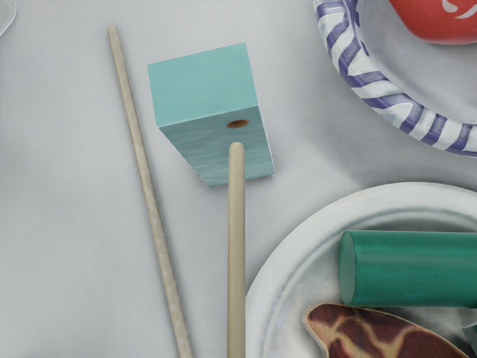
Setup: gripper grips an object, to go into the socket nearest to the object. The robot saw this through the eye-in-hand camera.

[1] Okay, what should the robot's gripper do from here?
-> Swing the object's back end 10° right and 5° to the far side, pivoting on its leading end. Shift the object 1.4 mm right and 2.9 mm to the far side. Then guide it straight in.
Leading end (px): [236, 144]
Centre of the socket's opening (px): [237, 123]
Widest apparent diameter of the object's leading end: 15 px
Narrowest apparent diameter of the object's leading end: 6 px
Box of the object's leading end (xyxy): [229, 141, 244, 146]
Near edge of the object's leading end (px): [236, 141]
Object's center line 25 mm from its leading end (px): [236, 225]
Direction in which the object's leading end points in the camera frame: [0.00, -0.95, 0.32]
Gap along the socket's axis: 7.3 mm
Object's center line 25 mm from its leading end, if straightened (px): [252, 225]
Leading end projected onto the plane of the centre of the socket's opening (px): [232, 121]
